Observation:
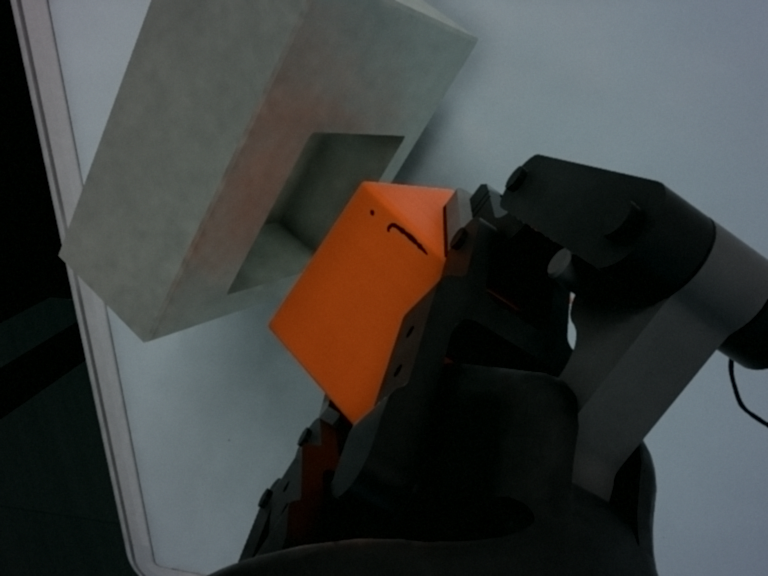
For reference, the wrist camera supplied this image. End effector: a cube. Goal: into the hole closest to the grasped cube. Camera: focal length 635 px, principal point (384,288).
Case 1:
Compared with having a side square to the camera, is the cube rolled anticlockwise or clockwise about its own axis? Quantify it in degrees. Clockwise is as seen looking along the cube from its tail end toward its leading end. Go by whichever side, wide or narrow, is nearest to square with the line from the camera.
25° anticlockwise
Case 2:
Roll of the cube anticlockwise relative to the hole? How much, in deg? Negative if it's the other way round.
-2
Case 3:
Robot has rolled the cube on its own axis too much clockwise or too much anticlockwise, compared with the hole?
clockwise
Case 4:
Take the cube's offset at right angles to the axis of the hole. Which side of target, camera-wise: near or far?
Far.
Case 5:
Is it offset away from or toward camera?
Away
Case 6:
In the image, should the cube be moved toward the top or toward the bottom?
Top
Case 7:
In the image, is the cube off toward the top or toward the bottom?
Bottom
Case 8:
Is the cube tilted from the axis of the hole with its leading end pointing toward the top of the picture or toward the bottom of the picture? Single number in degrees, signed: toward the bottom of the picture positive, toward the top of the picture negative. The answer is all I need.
-5
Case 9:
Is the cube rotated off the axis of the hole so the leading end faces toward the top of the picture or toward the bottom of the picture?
up
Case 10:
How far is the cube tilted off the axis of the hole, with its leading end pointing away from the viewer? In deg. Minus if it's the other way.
5
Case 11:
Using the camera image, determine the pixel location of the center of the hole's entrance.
(321,210)
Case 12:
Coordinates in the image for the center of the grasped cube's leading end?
(363,252)
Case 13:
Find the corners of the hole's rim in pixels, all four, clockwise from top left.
(311,131), (406,135), (328,265), (225,295)
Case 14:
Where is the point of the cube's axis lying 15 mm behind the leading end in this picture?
(398,287)
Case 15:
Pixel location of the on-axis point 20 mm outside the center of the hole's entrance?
(372,254)
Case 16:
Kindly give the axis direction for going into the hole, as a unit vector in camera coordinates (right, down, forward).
[-0.73, -0.63, 0.25]
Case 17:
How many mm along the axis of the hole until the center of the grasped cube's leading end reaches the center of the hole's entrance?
15.1 mm
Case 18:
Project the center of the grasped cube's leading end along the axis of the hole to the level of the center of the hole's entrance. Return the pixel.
(326,221)
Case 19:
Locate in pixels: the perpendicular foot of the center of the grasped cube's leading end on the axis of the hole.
(360,243)
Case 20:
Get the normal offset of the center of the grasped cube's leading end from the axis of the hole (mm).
7.9
